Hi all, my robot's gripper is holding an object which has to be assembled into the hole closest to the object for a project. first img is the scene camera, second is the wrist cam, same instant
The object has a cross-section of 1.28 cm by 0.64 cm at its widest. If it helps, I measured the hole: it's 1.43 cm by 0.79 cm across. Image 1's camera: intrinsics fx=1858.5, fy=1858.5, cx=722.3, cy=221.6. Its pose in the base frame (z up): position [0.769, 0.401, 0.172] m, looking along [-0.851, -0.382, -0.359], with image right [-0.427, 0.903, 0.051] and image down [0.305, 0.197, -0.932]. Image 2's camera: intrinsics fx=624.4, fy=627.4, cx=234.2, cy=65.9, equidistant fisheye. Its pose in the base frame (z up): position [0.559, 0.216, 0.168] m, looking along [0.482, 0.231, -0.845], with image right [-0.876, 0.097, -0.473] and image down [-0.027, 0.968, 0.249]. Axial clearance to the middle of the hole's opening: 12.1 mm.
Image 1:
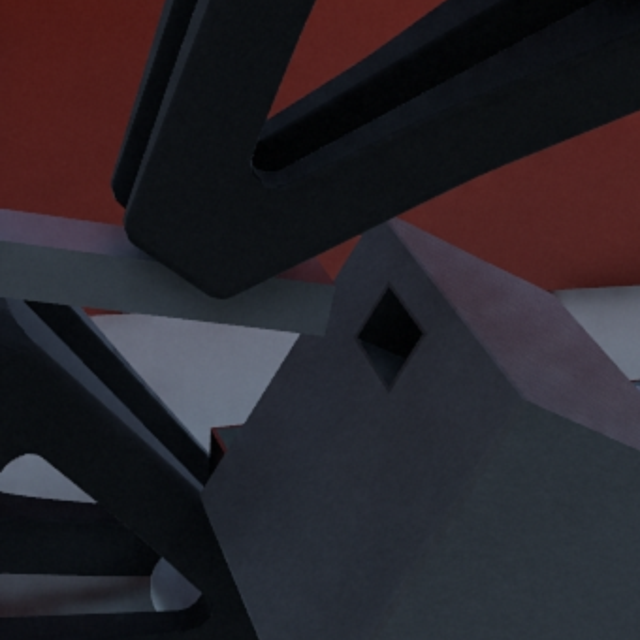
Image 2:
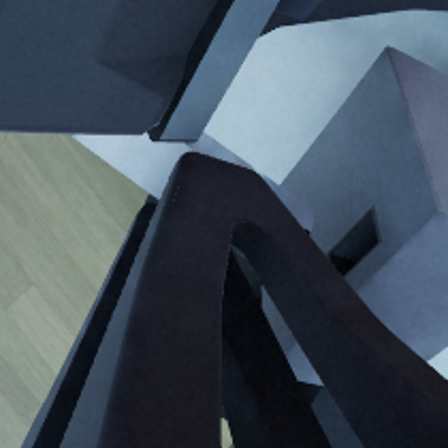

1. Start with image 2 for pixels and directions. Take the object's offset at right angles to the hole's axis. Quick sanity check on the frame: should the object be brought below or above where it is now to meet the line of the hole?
Above

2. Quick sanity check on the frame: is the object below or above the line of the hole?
Below

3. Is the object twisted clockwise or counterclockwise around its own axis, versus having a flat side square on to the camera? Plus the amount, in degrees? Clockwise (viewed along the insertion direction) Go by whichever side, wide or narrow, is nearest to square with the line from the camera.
36 degrees clockwise

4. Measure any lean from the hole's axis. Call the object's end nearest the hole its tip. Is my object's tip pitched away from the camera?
No.

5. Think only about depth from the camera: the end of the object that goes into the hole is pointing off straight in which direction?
Toward the camera

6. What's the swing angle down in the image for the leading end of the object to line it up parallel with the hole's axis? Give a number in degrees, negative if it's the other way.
-16

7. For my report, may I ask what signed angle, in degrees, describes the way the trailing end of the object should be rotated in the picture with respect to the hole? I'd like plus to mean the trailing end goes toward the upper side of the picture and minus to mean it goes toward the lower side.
-16°

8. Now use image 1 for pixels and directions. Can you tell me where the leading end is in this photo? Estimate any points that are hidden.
[318, 293]

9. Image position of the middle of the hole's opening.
[389, 335]

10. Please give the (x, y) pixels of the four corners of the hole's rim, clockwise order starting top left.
[389, 286], [422, 333], [389, 387], [356, 337]

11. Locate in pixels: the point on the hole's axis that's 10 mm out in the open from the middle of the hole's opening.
[322, 305]

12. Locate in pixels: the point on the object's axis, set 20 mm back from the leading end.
[150, 271]

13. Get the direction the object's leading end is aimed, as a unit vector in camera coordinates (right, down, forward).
[0.88, 0.15, 0.45]

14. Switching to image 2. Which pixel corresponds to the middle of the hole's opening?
[352, 248]

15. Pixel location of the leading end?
[292, 243]

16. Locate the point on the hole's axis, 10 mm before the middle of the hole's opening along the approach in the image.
[306, 233]

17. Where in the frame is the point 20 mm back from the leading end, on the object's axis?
[199, 178]

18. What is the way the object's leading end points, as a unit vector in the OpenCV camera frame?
[0.81, 0.58, 0.02]

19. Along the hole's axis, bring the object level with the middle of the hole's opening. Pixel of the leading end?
[348, 260]

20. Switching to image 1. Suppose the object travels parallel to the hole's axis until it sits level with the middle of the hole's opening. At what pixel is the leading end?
[400, 330]

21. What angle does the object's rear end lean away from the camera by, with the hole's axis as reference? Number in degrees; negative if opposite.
+9

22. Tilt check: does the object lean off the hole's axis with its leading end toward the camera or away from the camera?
toward
